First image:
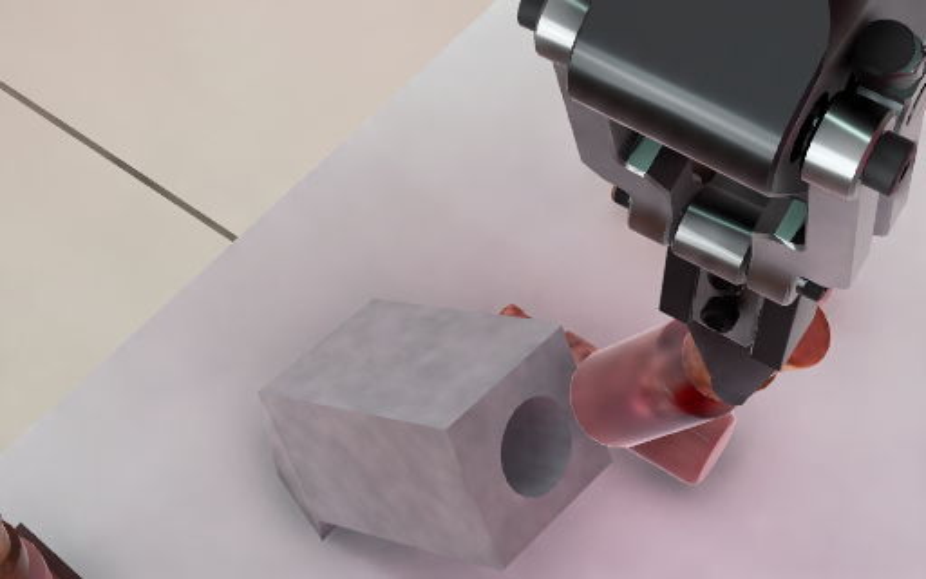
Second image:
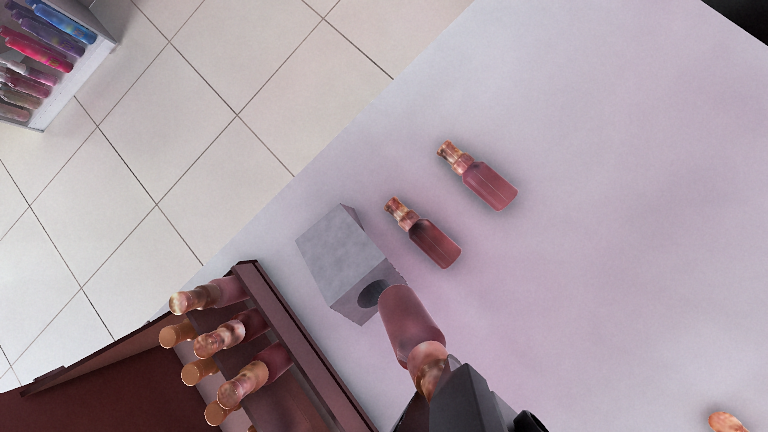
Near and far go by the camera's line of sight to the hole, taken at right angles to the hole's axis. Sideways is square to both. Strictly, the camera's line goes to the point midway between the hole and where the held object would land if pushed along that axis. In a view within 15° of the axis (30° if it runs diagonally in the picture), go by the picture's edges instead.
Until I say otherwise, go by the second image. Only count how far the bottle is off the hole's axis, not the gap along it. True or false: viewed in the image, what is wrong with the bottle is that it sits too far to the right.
True

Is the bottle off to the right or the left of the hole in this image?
The right

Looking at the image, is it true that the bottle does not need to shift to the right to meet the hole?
Yes

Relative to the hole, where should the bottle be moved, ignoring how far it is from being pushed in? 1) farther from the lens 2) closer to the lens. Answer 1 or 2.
1

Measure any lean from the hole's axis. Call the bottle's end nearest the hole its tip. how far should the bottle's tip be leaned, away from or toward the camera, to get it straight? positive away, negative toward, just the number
-25°

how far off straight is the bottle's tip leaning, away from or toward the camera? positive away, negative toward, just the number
+25°

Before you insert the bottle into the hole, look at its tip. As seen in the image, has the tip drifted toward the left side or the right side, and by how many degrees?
The right side, 7 degrees

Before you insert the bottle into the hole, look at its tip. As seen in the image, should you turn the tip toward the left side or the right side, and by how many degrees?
The left side, 7 degrees
